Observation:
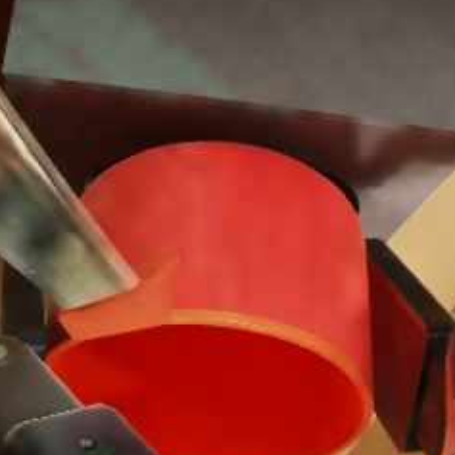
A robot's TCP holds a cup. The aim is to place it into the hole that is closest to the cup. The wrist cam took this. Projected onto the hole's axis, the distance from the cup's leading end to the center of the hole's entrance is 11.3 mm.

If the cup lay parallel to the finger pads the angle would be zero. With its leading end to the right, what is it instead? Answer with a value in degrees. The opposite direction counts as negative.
11
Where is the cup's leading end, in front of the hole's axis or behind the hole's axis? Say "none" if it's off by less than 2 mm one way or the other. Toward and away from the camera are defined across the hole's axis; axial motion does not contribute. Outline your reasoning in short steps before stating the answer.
Leading end at (218, 230), hole at (222, 203)
Gap along the axis ≈ 11.3 mm
Pushed straight in, it lands at (222, 170)
Its miss has a component of 33.4 px toward the viewer
Scale that way ≈ 2.0 px/mm
Offset = 33.4 / 2.0 = 16.7 mm
Answer: in front
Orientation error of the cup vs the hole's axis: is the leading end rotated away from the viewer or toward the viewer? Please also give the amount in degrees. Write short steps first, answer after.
If it were straight, the cup would be seen about 71° from end-on
It's seen about 52° from end-on
Its rear end leans 71 - 52 = 19° toward the viewer, so its leading end points away from the viewer
Answer: away, 19°
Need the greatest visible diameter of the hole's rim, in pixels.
275 px
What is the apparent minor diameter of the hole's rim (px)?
100 px
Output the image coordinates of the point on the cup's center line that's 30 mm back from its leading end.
(204, 380)
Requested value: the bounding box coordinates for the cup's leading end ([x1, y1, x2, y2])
[80, 134, 356, 306]
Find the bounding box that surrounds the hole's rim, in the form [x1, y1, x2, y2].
[85, 146, 359, 248]
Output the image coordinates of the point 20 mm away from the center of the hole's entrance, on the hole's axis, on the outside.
(213, 303)
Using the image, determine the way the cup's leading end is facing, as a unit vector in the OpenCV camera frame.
[0.17, -0.77, 0.61]
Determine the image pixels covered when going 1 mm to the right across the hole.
5.1
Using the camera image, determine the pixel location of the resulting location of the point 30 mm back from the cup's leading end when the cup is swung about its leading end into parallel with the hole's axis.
(202, 399)
